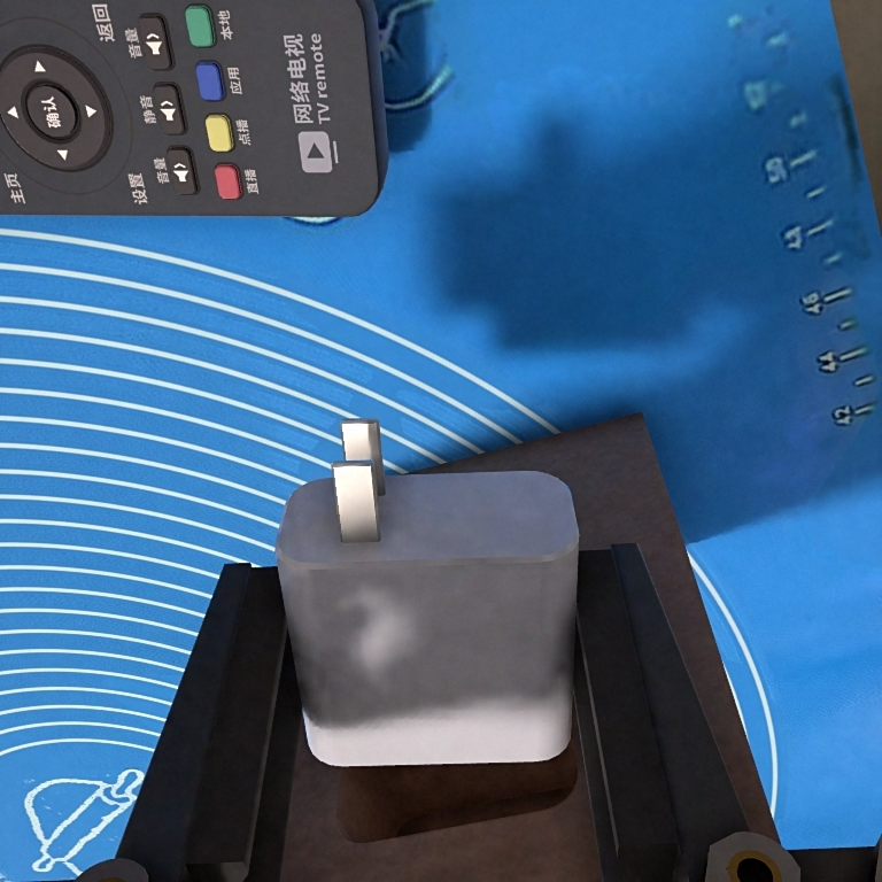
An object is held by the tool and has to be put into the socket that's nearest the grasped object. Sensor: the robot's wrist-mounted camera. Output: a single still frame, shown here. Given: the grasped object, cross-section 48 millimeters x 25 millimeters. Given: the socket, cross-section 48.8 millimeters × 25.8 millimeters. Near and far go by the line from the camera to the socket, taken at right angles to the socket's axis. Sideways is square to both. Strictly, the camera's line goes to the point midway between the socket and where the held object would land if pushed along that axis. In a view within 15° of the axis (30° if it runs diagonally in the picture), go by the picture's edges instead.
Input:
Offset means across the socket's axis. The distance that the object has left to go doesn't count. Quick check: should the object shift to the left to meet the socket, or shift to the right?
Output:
It should shift to the left.
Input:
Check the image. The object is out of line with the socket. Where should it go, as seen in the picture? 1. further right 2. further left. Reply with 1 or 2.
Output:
2
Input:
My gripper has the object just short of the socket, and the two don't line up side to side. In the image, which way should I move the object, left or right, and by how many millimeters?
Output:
Left, 2 mm
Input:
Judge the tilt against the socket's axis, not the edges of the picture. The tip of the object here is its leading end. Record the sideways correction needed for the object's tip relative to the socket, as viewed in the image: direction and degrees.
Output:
Right, 15°
